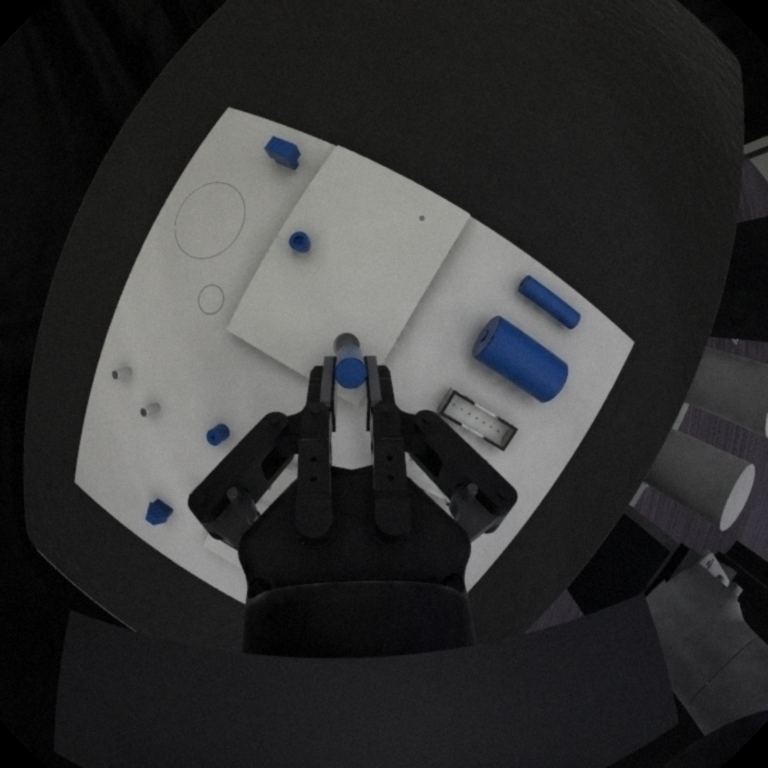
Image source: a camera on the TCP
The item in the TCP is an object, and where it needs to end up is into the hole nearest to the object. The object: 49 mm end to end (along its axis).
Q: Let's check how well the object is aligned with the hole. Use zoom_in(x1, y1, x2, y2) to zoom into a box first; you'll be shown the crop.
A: zoom_in(290, 310, 390, 410)
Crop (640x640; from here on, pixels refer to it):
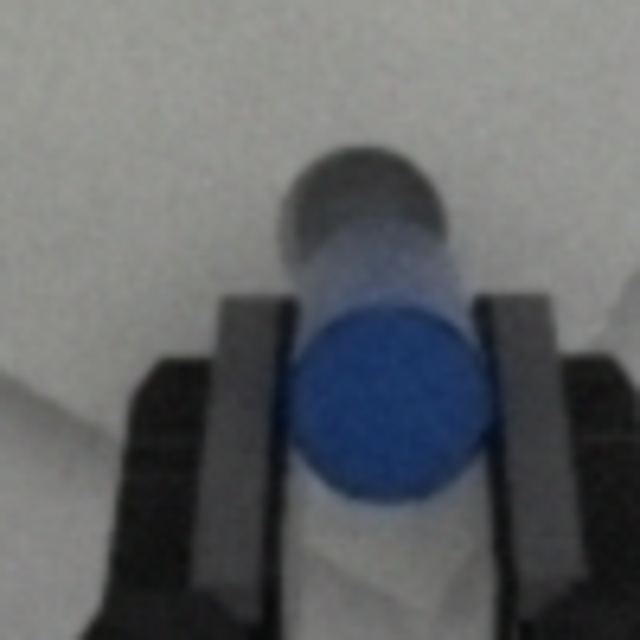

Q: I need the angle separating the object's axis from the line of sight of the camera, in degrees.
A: 10 degrees

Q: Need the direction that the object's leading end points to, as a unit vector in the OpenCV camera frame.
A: [-0.11, -0.25, 0.96]

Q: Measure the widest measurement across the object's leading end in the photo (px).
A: 162 px

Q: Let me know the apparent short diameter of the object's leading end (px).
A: 159 px

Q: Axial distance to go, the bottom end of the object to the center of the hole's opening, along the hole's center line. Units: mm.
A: Unclear from nearly end-on: probably 0 to 17 mm. A look from the side would help.

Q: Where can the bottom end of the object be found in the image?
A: (382, 297)

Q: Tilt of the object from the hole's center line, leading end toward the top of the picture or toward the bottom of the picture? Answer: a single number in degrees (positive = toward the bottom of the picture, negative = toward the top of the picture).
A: -6

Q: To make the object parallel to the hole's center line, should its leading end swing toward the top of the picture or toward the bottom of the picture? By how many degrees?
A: down, 6 degrees

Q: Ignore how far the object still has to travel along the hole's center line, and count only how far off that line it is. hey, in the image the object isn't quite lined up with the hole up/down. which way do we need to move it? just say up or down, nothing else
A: up

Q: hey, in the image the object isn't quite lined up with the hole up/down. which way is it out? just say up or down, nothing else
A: down

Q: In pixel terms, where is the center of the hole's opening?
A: (361, 231)

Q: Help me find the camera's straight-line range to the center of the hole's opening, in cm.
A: 22.5 cm

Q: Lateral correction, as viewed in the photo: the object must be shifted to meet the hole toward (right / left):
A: Left

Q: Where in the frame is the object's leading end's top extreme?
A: (381, 217)

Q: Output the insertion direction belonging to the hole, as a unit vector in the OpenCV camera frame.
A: [0.00, -0.15, 0.99]
